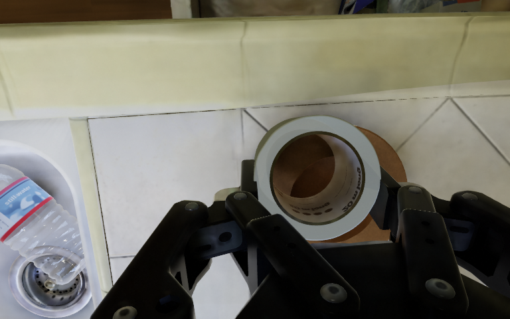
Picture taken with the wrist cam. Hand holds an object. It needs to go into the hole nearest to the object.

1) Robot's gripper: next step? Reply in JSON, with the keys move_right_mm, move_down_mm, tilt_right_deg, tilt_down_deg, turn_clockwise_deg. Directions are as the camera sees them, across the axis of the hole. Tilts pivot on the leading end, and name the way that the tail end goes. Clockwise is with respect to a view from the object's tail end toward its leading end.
{"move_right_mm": 23.5, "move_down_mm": 25.0, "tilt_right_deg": 5, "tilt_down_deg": 7, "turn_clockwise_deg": 0}
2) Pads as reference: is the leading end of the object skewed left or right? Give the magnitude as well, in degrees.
Right, 1.9°
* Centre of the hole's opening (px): (334, 200)
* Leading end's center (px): (301, 165)
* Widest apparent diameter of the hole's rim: 92 px
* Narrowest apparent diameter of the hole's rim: 84 px
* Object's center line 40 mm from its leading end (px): (314, 176)
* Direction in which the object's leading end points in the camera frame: [0.00, -0.11, 0.99]
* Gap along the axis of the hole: 6 mm
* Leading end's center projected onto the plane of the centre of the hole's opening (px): (299, 163)
